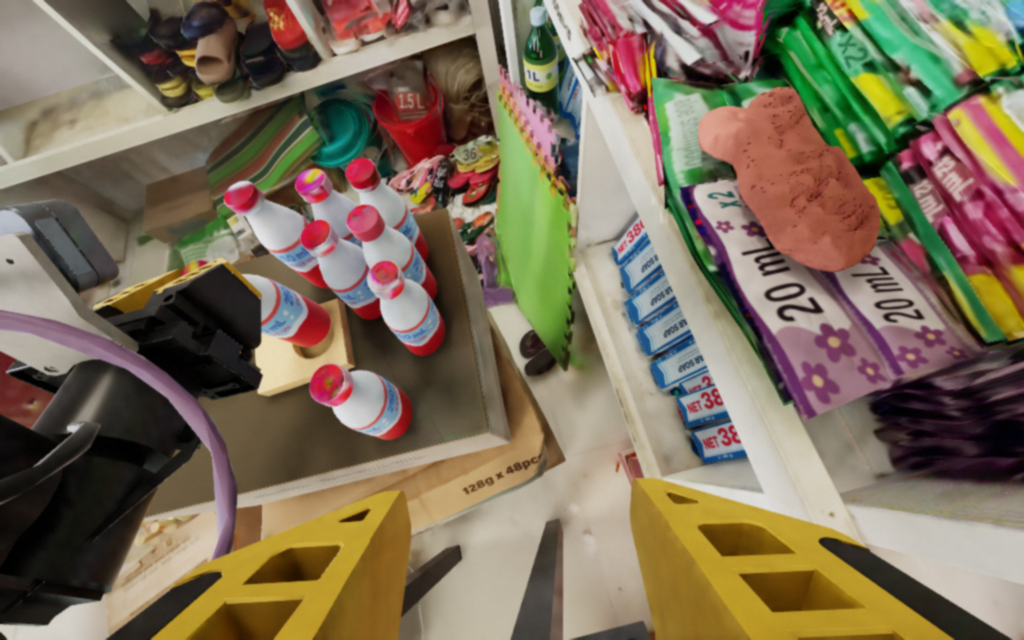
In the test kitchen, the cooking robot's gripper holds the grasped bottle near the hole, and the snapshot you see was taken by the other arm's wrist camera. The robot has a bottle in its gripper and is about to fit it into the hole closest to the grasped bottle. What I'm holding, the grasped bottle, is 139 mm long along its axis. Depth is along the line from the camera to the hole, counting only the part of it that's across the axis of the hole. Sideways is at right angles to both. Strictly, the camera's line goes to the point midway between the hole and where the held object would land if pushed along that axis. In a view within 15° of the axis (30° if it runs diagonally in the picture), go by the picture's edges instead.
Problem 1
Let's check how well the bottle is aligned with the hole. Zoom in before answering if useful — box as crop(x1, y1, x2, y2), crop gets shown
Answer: crop(270, 260, 380, 370)
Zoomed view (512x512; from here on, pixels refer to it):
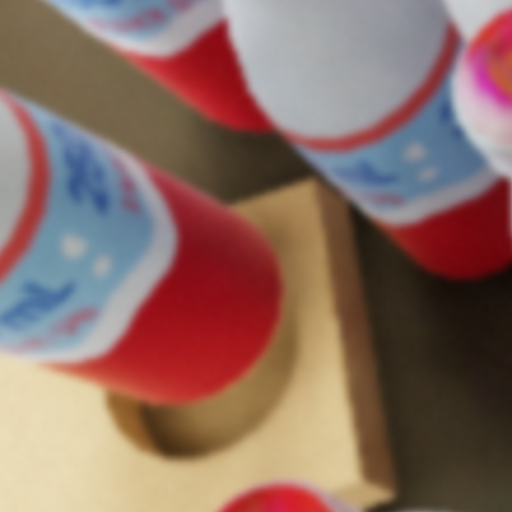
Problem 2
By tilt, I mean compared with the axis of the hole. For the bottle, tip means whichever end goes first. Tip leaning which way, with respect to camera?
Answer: Away from the camera.
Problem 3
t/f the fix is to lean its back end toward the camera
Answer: false
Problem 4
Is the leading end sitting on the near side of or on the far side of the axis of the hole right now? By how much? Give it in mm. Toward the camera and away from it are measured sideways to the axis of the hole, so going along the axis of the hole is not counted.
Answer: Far side, 5 mm
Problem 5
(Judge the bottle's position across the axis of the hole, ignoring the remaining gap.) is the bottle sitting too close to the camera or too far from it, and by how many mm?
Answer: too far from the camera, 5 mm
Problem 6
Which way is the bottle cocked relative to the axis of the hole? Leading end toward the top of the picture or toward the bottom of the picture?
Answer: Up
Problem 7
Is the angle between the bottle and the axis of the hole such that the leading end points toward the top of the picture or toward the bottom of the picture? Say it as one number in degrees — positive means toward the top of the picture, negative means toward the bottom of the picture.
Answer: 3
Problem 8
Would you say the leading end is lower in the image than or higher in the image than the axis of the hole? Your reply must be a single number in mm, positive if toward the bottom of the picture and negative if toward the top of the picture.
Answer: -9
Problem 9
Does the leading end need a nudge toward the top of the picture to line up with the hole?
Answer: No
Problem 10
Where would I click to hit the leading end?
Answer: [196, 308]
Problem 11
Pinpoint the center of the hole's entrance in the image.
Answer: [200, 358]
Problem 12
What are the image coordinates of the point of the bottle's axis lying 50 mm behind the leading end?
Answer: [46, 244]
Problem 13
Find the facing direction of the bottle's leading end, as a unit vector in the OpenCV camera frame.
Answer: [0.11, 0.27, 0.96]
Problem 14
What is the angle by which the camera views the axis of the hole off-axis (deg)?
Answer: 38°
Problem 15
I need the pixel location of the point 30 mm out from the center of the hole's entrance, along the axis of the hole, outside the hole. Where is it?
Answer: [115, 315]
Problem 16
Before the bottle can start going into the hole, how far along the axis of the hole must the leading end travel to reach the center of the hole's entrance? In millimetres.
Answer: 4 mm
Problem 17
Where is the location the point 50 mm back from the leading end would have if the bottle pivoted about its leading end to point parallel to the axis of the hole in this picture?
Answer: [46, 226]
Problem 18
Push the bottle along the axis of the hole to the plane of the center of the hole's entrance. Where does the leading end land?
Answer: [207, 314]
